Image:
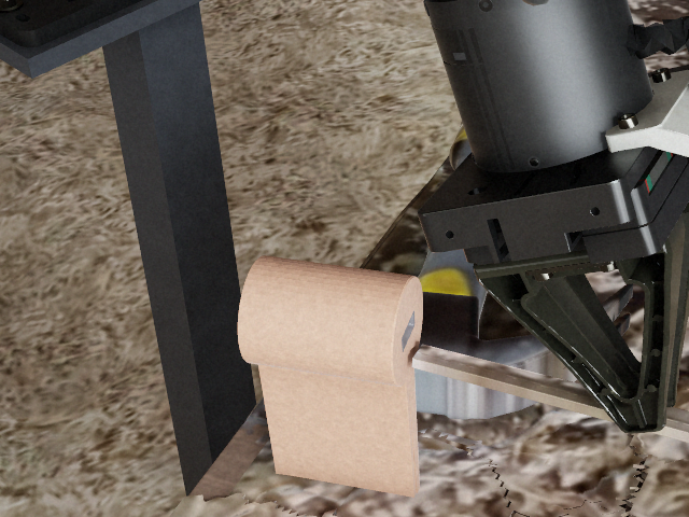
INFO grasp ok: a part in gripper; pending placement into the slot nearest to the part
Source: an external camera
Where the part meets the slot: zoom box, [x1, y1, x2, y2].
[360, 270, 540, 450]
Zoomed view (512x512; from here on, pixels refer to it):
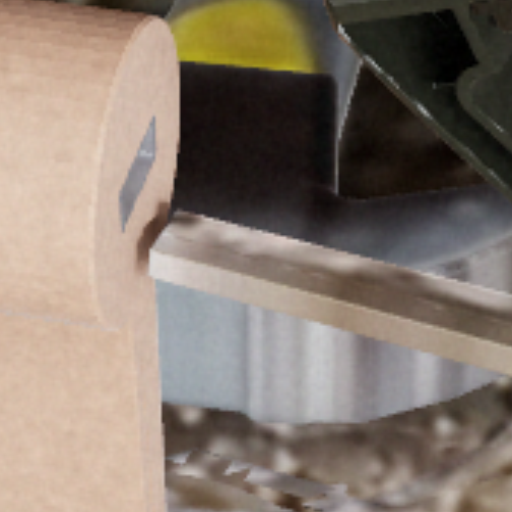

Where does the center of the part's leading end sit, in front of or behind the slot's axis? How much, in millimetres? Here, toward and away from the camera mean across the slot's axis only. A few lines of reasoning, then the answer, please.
Leading end at [159, 241], slot at [138, 173]
Gap along the axis ≈ 2.3 mm
Pushed straight in, it lands at [140, 239]
Its miss has a component of 11.7 px away from the viewer
Scale that way ≈ 2.0 px/mm
Offset = 11.7 / 2.0 = 5.8 mm
Final answer: behind, 5.8 mm

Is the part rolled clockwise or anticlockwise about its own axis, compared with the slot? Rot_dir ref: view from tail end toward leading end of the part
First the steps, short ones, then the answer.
Across its leading end, its midline runs from [157, 256] to [160, 227]
Matched to the slot, that would run from [159, 254] to [158, 229]
So it's rolled about 12° clockwise
Final answer: clockwise

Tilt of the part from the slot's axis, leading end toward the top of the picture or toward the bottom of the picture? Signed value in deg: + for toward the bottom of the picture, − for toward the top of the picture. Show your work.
Leading end at [159, 241]
30 mm back along its center line: [394, 303]
If it were straight, that would be at [402, 278]
The difference has a component of 25.8 px toward the bottom of the picture
At about 8.5 px/mm, that's 25.8 / 8.5 = 3.0 mm
Its tail end leans asin(3.0 / 30) = 6° that way, so its leading end points toward the top of the picture
Final answer: -6
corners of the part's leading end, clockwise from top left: [176, 207], [173, 236], [141, 276], [143, 247]
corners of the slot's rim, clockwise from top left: [151, 123], [153, 157], [124, 224], [122, 190]
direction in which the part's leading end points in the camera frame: [-0.91, -0.22, 0.34]
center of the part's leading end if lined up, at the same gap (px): [156, 176]
